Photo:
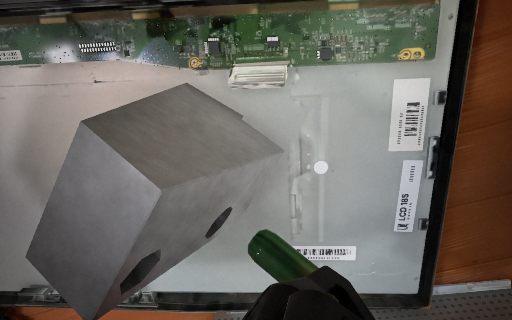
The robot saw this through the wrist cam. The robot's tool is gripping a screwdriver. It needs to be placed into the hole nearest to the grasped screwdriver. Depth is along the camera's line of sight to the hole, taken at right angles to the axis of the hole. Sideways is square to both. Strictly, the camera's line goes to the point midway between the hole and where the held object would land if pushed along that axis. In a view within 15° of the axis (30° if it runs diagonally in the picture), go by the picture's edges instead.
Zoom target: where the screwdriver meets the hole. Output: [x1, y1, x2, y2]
[160, 140, 330, 310]
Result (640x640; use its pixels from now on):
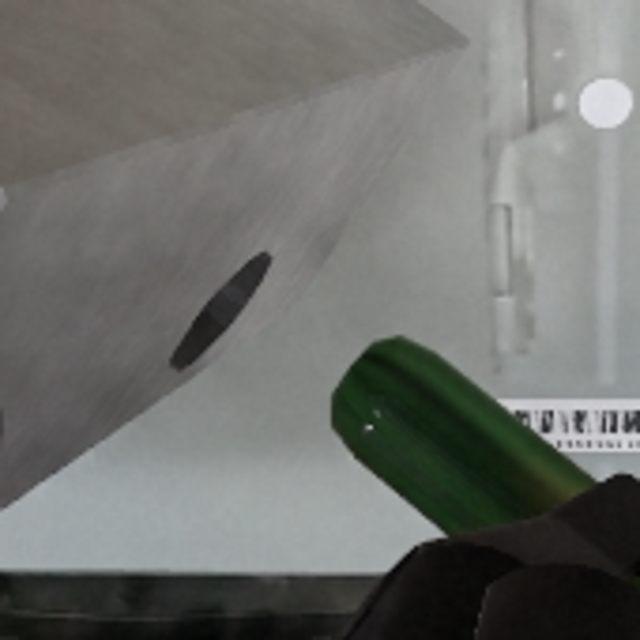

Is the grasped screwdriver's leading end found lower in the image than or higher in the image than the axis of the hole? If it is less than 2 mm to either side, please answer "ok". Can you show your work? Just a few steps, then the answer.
Leading end at [349, 366], hole at [222, 311]
Gap along the axis ≈ 19.0 mm
Pushed straight in, it lands at [243, 278]
Its miss has a component of 38.6 px toward the top of the picture
Scale that way ≈ 7.33 px/mm
Offset = 38.6 / 7.33 = 5.3 mm
Answer: higher

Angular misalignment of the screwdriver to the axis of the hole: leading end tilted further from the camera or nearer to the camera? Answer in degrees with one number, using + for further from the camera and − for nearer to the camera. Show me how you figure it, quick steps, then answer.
If it were straight, the screwdriver would be seen about 84° from end-on
It's seen about 86° from end-on
Its rear end leans 86 - 84 = 2° further from the camera, so its leading end points nearer to the camera
Answer: -2
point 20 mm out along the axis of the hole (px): [332, 404]
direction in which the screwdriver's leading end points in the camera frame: [-0.78, -0.59, 0.21]
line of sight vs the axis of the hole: 78 degrees
